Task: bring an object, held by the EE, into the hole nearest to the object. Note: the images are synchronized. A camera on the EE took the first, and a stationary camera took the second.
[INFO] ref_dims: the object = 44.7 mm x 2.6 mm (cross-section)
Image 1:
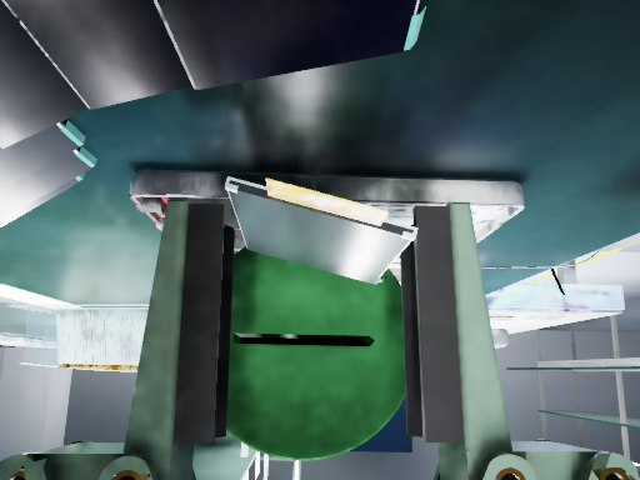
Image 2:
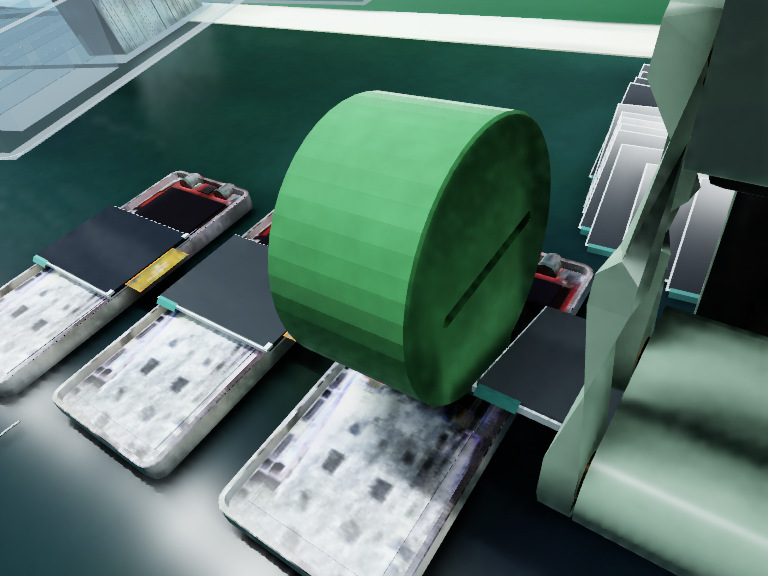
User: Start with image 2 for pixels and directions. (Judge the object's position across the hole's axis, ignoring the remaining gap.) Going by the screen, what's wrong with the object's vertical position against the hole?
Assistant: It's low
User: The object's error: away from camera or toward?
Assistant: Away from the camera.
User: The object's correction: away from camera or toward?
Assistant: Toward the camera.
